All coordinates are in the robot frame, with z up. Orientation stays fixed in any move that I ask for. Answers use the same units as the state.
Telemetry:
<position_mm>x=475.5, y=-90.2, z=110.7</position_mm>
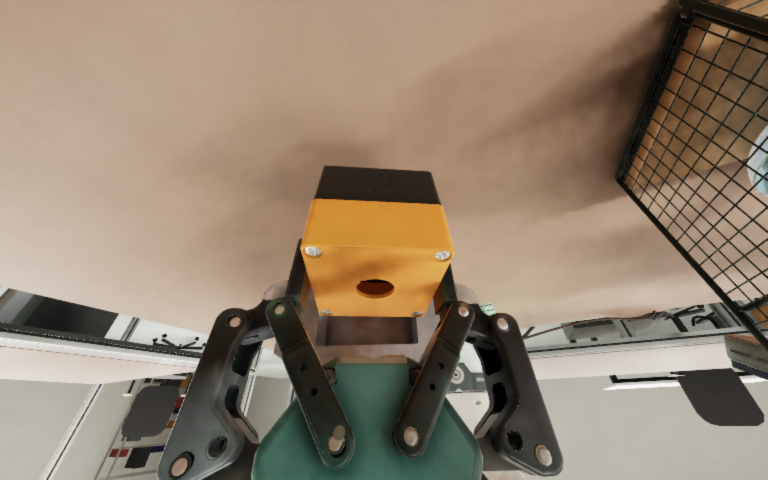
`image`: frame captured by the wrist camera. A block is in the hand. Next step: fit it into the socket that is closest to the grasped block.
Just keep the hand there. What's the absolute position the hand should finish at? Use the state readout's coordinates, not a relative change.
x=475.5, y=-90.2, z=110.7
